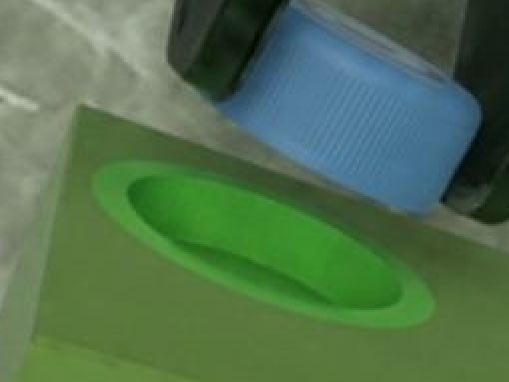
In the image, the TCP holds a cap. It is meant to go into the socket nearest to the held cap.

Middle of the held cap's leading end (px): (313, 142)
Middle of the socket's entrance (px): (268, 239)
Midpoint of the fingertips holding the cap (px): (318, 117)
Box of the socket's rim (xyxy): [126, 175, 402, 309]
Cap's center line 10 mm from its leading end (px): (353, 69)
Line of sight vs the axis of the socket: 73.3 deg
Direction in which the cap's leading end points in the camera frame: [-0.50, 0.86, 0.12]
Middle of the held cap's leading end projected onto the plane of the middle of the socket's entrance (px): (278, 227)
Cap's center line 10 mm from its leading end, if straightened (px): (344, 65)
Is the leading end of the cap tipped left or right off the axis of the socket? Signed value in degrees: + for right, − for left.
-6.6
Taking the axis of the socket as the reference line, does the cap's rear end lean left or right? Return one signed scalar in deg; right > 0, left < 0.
6.6
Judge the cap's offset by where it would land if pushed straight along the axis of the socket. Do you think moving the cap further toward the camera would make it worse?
No
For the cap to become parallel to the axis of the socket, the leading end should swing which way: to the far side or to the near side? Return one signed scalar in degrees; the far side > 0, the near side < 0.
3.1
